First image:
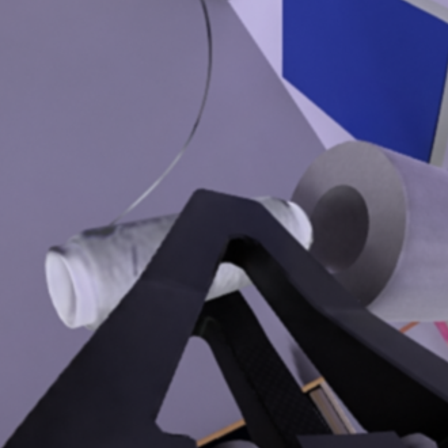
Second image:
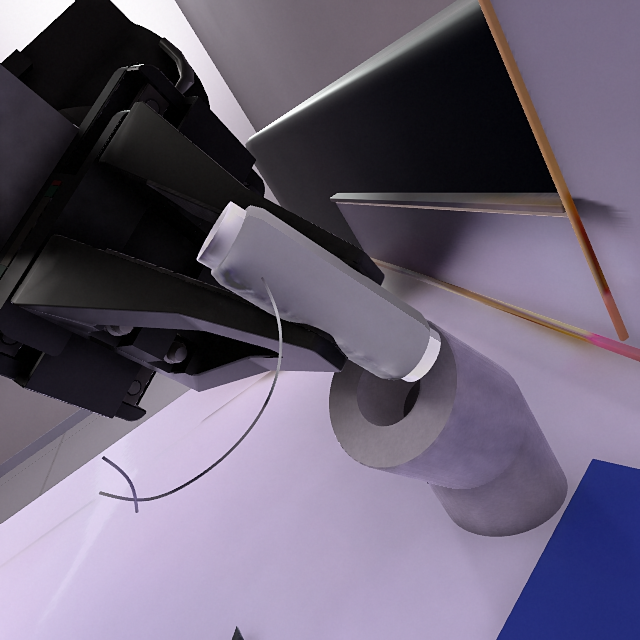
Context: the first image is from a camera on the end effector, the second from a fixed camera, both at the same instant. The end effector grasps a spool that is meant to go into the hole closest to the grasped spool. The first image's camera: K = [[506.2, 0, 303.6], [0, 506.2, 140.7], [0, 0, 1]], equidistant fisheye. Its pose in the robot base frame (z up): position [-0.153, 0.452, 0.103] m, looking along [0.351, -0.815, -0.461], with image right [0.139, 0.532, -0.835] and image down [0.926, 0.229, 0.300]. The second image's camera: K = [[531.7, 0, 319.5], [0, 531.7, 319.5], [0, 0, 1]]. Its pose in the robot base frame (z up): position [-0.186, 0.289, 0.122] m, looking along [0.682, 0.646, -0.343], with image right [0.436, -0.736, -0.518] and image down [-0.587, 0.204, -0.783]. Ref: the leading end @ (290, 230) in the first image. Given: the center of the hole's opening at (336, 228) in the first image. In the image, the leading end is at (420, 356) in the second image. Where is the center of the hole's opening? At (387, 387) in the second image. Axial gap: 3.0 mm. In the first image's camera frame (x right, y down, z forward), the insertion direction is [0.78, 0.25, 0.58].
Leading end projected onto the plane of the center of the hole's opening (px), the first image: (299, 232)
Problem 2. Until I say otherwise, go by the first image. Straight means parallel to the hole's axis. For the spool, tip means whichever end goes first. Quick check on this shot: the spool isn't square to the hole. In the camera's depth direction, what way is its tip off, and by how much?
Away from the camera, 13°
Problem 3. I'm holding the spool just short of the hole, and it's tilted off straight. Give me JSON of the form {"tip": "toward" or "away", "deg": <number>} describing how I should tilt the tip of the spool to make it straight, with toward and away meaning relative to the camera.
{"tip": "toward", "deg": 13}
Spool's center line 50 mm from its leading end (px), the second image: (246, 249)
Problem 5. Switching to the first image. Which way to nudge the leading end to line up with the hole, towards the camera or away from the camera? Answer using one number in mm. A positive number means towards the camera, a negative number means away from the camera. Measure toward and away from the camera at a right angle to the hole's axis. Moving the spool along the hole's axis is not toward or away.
13
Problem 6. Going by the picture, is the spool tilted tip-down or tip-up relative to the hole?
tip-up
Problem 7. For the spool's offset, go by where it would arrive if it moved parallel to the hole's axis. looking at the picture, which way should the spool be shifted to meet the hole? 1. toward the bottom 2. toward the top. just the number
2
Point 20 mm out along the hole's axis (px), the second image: (337, 366)
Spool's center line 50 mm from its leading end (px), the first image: (100, 280)
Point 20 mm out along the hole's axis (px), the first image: (262, 213)
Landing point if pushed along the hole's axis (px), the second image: (427, 359)
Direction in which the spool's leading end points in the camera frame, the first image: [0.65, -0.06, 0.75]
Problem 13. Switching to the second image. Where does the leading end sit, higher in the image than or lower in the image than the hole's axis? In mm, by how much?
Higher, 11 mm
